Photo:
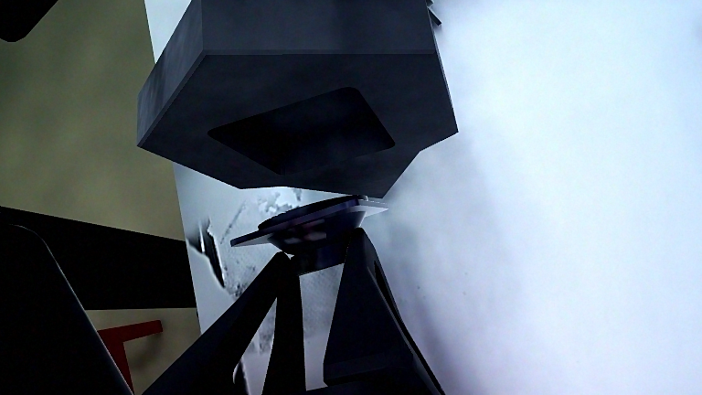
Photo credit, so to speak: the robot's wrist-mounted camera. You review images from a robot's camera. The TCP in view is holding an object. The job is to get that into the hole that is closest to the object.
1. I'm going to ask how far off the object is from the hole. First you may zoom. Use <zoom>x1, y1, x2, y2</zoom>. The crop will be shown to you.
<zoom>170, 10, 510, 350</zoom>
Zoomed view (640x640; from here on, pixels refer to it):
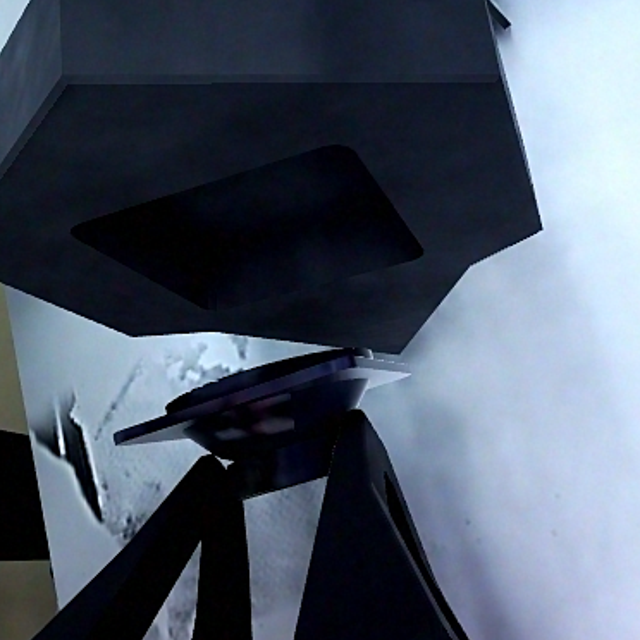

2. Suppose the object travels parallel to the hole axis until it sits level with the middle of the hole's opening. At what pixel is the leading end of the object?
(259, 295)

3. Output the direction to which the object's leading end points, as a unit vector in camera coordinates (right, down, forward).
[-0.28, -0.95, 0.14]

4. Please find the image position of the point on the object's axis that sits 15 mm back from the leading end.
(286, 441)

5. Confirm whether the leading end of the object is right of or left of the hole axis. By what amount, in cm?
0.2 cm left

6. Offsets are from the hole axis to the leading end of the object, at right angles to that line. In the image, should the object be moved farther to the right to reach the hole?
Yes

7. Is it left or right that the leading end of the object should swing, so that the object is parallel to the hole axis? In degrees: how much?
9° right

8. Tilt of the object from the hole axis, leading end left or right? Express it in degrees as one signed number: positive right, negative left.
-9

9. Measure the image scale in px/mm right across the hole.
5.1

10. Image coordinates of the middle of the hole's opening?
(264, 244)

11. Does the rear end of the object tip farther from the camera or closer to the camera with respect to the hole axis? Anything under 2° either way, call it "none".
farther

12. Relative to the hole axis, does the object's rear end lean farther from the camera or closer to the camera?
farther

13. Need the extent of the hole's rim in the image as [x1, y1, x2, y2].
[59, 139, 428, 313]

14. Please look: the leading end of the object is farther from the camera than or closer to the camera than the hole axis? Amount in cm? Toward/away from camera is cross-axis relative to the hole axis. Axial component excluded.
2.7 cm farther

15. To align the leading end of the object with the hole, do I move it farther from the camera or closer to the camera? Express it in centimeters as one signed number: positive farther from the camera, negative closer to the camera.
-2.7

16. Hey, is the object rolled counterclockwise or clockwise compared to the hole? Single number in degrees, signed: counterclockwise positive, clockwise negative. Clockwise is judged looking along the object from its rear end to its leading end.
0

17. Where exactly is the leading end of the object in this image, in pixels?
(268, 376)

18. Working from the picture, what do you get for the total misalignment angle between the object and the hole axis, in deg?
12

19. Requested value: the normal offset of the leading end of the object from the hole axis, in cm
2.7
